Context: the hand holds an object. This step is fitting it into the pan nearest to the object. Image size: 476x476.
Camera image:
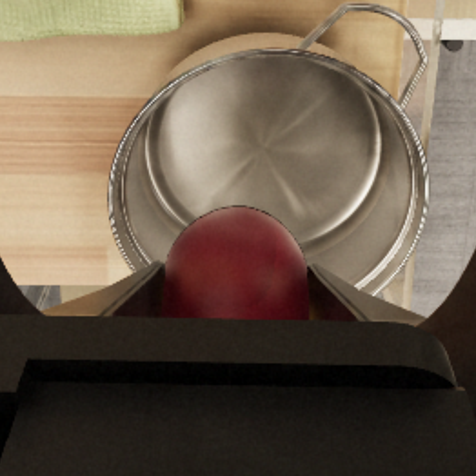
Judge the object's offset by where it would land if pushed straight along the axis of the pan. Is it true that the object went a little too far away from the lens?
Yes

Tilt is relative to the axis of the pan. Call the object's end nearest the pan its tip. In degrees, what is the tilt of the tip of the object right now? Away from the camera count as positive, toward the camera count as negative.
+13.2°

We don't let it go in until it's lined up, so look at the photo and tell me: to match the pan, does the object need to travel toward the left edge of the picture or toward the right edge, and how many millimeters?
Toward the right edge, 11.2 mm

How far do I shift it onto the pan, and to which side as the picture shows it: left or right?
11.2 mm to the right
